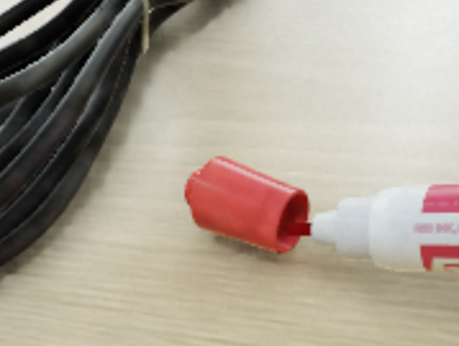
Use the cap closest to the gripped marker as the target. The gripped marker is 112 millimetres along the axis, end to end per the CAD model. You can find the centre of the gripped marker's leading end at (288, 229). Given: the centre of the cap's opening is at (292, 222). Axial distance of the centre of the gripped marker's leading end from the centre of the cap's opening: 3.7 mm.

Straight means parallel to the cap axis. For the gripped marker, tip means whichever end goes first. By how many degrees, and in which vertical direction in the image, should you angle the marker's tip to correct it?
18° up

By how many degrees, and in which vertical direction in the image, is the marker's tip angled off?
18° down

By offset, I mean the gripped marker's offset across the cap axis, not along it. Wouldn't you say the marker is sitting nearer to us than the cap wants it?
Yes

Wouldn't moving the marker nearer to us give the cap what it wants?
No
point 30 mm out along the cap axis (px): (412, 266)
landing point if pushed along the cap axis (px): (274, 224)
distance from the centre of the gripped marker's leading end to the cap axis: 8.0 mm
